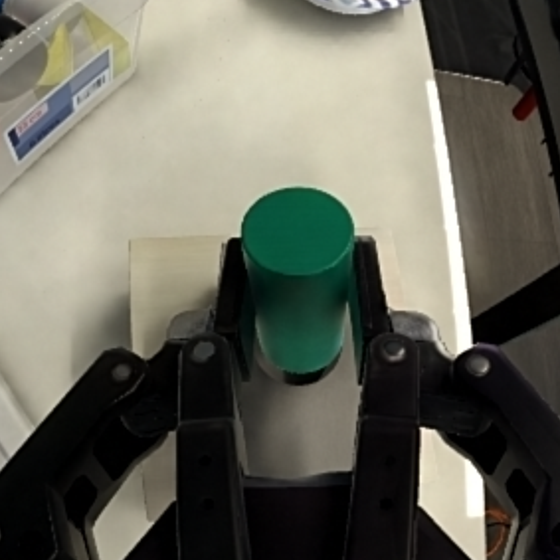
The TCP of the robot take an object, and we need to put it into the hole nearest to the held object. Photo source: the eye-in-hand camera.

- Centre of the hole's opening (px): x=297, y=340
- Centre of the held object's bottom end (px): x=301, y=335
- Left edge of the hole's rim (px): x=251, y=337
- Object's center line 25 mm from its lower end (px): x=299, y=299
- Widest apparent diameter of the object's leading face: 84 px
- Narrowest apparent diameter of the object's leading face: 74 px
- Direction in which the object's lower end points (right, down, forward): [-0.01, 0.65, 0.76]
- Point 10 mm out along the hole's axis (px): x=302, y=334

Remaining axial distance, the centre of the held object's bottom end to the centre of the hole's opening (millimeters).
Can't tell exactly at this size: probably 0 to 11 mm. A closer look would settle it.
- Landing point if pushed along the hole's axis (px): x=297, y=340

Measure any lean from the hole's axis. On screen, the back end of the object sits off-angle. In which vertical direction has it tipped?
Up

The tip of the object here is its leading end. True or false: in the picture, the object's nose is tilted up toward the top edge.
False
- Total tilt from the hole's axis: 17°
